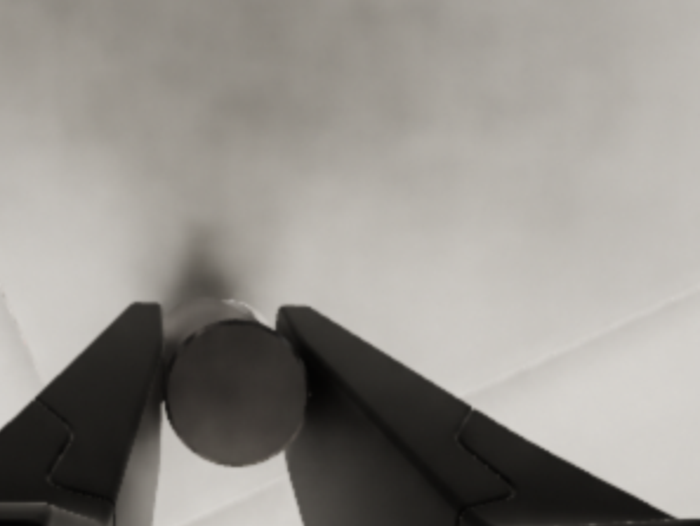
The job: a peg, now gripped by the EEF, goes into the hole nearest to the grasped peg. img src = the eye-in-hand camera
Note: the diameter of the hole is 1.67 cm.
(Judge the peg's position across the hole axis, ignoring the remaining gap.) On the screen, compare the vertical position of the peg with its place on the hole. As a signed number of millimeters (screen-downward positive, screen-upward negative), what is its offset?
-1.2 mm
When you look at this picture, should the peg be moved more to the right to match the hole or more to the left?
right
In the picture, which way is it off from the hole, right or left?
left
